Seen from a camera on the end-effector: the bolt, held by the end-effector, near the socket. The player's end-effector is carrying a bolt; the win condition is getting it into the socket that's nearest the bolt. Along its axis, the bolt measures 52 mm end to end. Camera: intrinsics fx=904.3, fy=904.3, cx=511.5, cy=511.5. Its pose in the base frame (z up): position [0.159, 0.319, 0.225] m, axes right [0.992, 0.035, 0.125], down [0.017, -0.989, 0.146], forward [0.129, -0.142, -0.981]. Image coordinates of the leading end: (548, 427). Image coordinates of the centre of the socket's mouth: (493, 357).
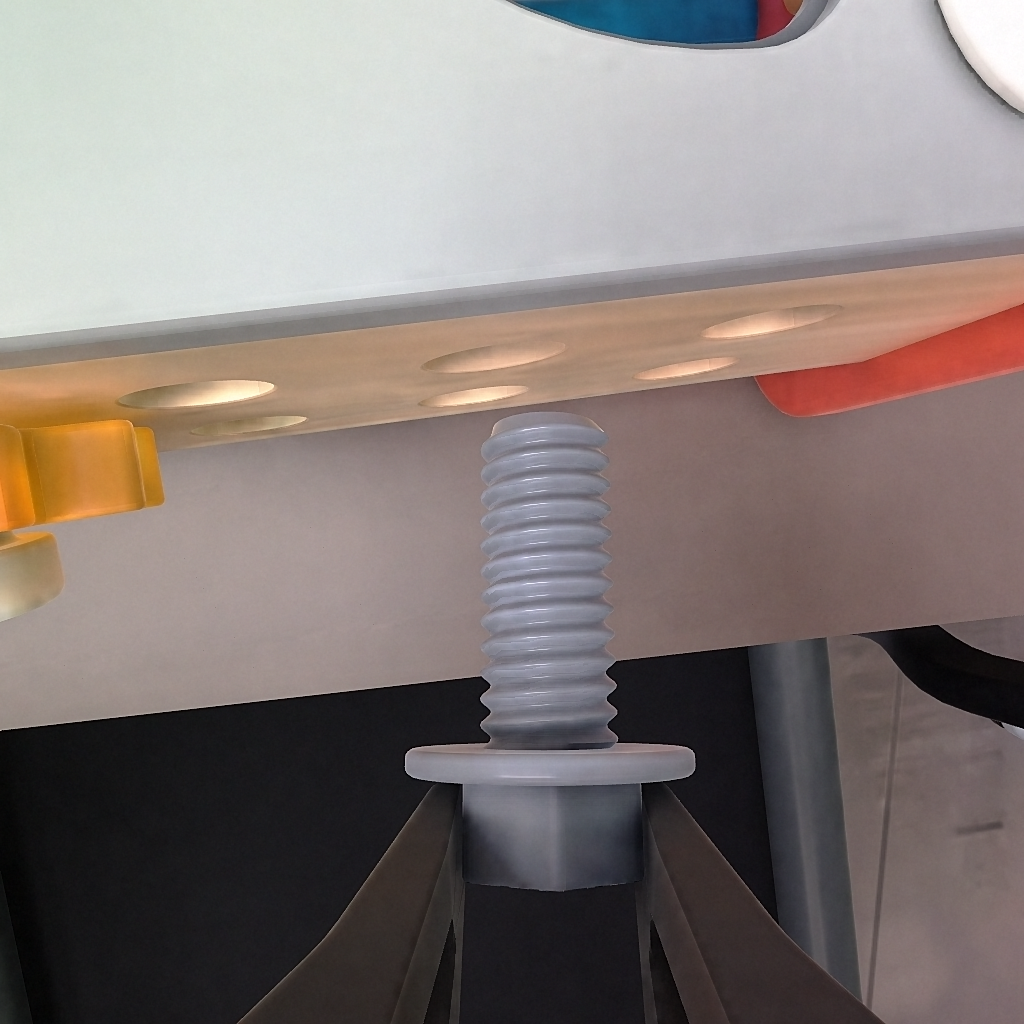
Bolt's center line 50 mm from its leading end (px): (554, 852)
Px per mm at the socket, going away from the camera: 1.4
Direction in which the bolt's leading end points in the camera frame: [-0.01, -0.98, 0.21]
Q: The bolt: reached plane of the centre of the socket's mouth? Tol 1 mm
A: No
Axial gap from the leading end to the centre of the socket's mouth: 9.0 mm
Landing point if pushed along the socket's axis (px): (538, 355)
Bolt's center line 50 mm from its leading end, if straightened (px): (605, 825)
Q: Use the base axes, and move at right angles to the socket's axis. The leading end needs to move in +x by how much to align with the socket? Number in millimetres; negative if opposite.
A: -5.8
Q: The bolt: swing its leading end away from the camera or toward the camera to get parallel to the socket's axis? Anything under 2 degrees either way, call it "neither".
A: Toward
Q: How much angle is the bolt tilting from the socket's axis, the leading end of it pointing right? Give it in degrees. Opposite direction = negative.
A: 7
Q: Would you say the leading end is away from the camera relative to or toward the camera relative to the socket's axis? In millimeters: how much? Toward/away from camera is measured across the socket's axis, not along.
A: Away, 3.5 mm
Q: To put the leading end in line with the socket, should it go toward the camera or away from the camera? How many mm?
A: Toward, 3.5 mm
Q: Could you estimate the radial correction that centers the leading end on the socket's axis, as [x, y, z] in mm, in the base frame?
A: [-5.8, -0.5, 2.7]
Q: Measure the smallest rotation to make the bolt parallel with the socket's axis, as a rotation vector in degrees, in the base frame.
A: [11, 3, 9]
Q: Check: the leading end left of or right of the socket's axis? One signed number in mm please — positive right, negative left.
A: 5.4
